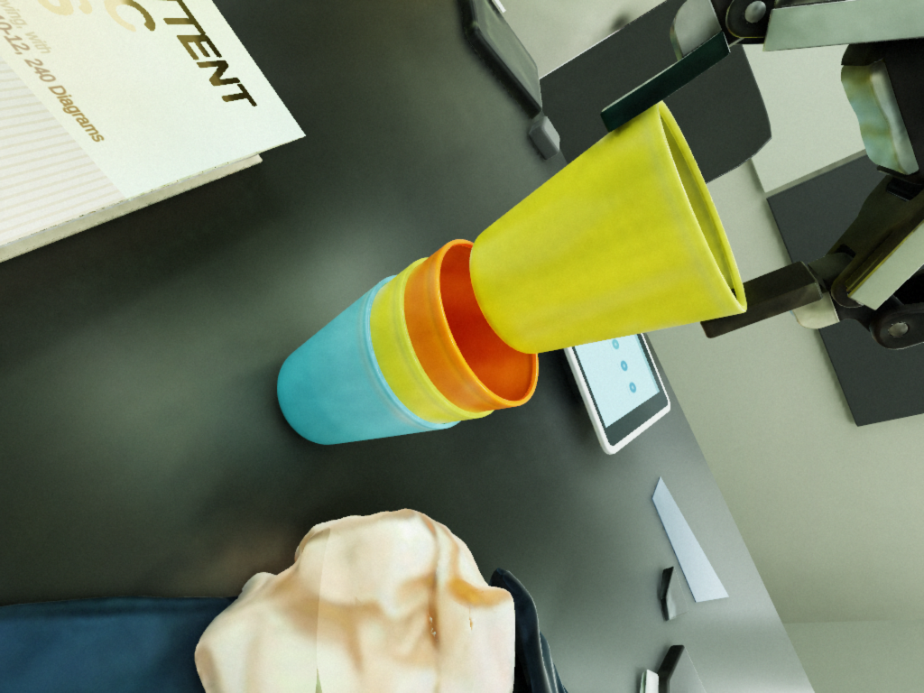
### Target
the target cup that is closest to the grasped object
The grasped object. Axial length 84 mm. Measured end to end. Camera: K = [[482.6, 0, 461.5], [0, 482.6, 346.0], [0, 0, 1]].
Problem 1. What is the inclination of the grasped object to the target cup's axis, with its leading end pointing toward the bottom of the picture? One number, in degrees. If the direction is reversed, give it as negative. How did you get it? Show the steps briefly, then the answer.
Leading end at [504, 295]
50 mm back along its center line: [611, 246]
If it were straight, that would be at [613, 245]
The difference has a component of 0.8 px toward the bottom of the picture
At about 2.62 px/mm, that's 0.8 / 2.62 = 0.3 mm
Its back end leans asin(0.3 / 50) = 0° that way
So: 0
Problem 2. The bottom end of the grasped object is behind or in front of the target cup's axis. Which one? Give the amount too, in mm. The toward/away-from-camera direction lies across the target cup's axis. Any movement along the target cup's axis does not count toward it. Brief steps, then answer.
Leading end at [504, 295], target cup at [493, 320]
Gap along the axis ≈ 7.7 mm
Pushed straight in, it lands at [490, 301]
Its miss has a component of 4.3 px away from the viewer
Scale that way ≈ 0.99 px/mm
Offset = 4.3 / 0.99 = 4.3 mm
So: 4.3 mm behind
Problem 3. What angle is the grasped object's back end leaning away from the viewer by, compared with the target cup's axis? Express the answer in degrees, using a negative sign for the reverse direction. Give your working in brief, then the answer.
If it were straight, the grasped object would be seen about 66° from end-on
It's seen about 62° from end-on
Its back end leans 66 - 62 = 4° toward the viewer, so its leading end points away from the viewer
So: -4
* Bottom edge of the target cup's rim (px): [527, 396]
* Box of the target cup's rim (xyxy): [440, 243, 536, 400]
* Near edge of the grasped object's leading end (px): [476, 306]
